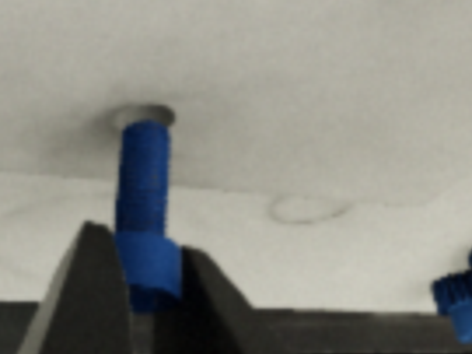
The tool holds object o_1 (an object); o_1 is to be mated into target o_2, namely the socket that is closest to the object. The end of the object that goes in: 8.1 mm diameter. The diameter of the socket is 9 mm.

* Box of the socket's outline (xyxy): [123, 104, 175, 133]
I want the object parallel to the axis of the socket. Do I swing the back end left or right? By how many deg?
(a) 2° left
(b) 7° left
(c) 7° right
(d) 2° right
c
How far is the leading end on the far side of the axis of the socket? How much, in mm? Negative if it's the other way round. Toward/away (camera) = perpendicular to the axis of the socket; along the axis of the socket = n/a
-1.8
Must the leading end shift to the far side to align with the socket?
Yes
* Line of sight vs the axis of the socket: 56°
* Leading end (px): (146, 134)
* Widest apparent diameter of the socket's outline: 52 px
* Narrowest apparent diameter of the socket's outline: 29 px
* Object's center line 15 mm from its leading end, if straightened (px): (152, 216)
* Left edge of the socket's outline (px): (123, 121)
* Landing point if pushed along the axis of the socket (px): (145, 114)
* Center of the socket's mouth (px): (149, 119)
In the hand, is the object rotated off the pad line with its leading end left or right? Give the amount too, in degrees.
Left, 1°
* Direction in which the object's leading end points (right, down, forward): [0.04, -0.81, 0.59]
